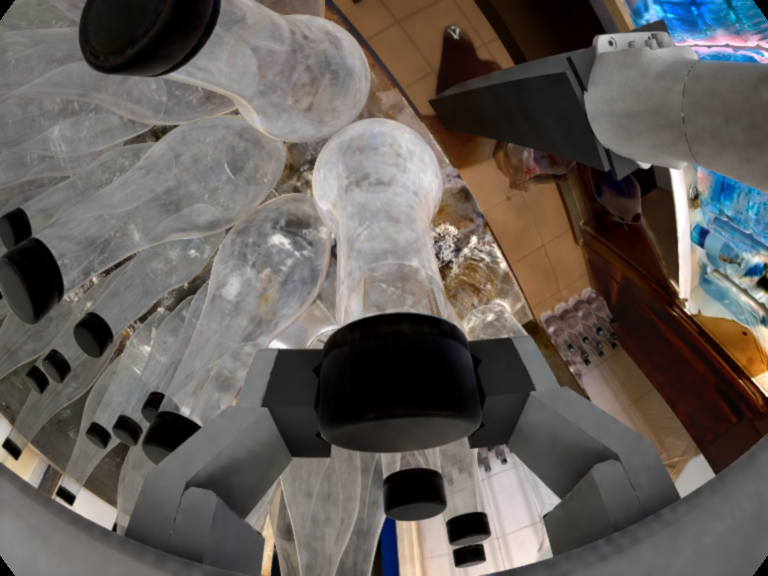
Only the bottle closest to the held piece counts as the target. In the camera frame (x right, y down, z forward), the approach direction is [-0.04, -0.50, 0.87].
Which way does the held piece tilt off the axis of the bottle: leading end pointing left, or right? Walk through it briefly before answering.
Leading end at (395, 354)
10 mm back along its center line: (398, 400)
If it were straight, that would be at (399, 390)
The difference has a component of 1.4 px left
At about 5.37 px/mm, that's 1.4 / 5.37 = 0.3 mm
Its tail end leans asin(0.3 / 10) = 2° that way, so its leading end points right
Final answer: right
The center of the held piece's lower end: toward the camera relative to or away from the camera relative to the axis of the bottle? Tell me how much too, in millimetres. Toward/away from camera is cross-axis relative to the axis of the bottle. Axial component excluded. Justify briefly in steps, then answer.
Leading end at (395, 354), bottle at (395, 345)
Gap along the axis ≈ 6.6 mm
Pushed straight on, it lands at (393, 335)
Its miss has a component of 10.4 px toward the camera
Scale that way ≈ 3.42 px/mm
Offset = 10.4 / 3.42 = 3.0 mm
Final answer: toward, 3.0 mm
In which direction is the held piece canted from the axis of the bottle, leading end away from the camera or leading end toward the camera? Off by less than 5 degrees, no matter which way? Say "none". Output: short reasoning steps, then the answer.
Leading end at (395, 354)
10 mm back along its center line: (398, 400)
If it were straight, that would be at (399, 390)
The difference has a component of 11.3 px away from the camera
At about 3.44 px/mm, that's 11.3 / 3.44 = 3.3 mm
Its tail end leans asin(3.3 / 10) = 19° that way, so its leading end points toward the camera
Final answer: toward
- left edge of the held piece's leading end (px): (323, 359)
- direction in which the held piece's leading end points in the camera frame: [-0.04, -0.76, 0.65]
